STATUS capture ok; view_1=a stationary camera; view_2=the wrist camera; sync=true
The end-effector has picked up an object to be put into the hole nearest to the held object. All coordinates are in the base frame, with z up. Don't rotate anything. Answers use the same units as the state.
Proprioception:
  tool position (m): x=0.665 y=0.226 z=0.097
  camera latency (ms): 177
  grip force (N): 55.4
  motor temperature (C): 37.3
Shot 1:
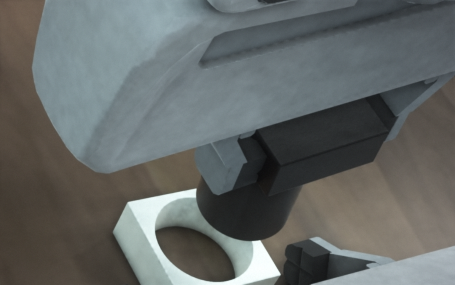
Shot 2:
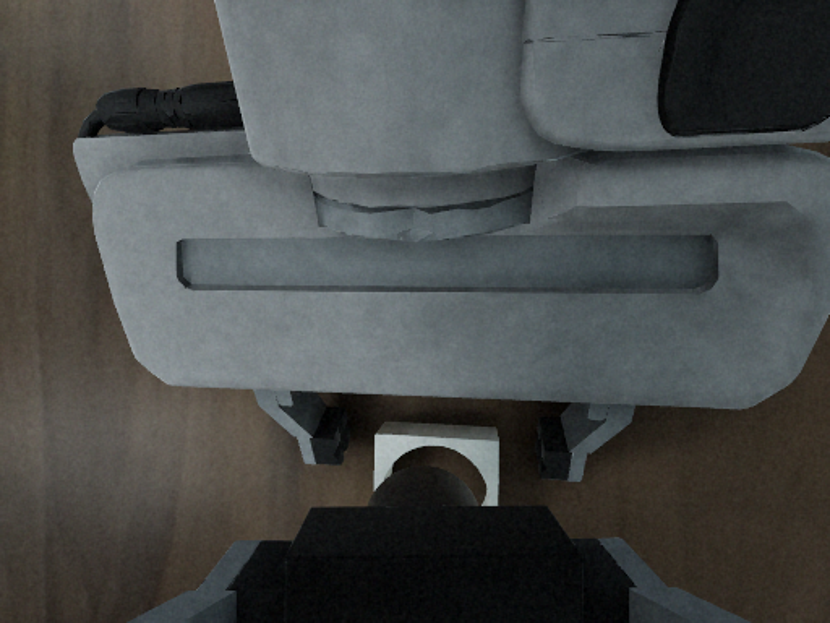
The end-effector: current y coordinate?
0.226 m

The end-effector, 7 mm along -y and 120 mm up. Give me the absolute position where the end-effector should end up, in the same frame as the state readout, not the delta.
x=0.665 y=0.219 z=0.217
